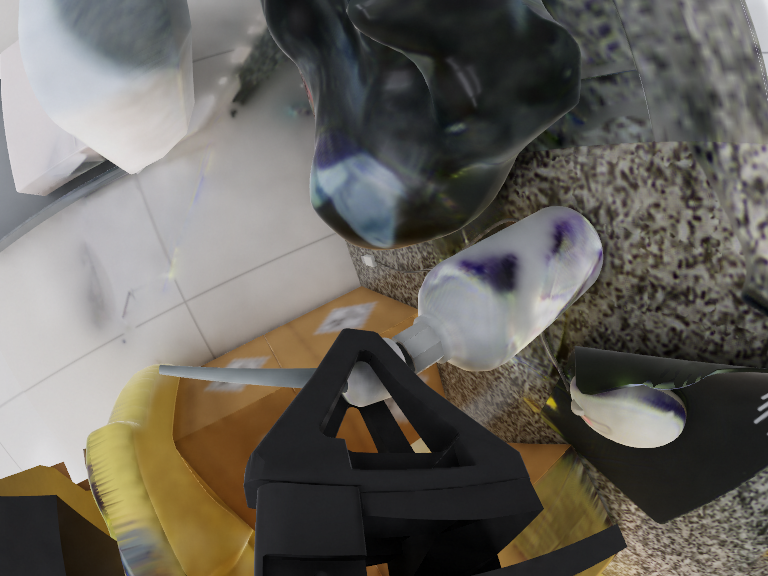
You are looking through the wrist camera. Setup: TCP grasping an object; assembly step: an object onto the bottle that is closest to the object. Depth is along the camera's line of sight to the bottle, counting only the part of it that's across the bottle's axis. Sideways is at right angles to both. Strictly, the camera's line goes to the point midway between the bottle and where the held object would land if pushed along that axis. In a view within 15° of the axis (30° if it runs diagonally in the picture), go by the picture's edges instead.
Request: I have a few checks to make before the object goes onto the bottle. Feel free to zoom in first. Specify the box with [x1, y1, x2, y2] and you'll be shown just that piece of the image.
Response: [210, 250, 480, 520]
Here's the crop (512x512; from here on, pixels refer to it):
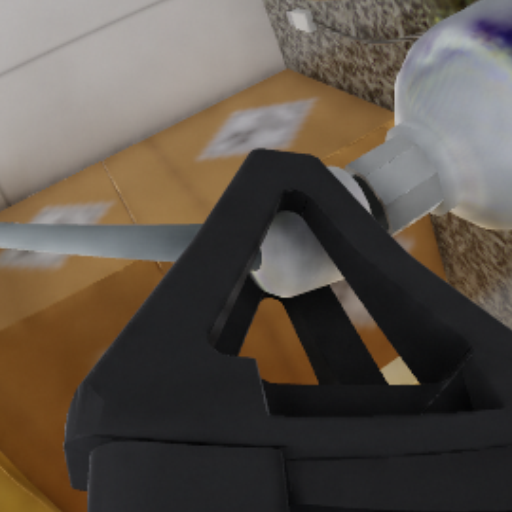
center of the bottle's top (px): (366, 204)
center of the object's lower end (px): (340, 220)
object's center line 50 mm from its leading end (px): (123, 278)
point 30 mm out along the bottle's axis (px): (252, 271)
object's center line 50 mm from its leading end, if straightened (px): (141, 334)
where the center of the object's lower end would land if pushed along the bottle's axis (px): (367, 204)
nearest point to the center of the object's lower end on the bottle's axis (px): (339, 220)
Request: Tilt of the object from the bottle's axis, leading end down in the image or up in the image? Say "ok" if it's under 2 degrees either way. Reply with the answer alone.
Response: down
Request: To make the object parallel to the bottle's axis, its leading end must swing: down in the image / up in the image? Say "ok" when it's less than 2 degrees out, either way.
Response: up
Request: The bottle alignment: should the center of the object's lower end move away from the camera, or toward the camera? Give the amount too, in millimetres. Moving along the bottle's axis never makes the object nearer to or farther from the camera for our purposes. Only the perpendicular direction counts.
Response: away, 0.2 mm
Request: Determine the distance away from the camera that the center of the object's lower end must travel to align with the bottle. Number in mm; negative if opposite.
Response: +0.2
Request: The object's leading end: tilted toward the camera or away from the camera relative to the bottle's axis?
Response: away
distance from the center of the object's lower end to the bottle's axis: 0.3 mm
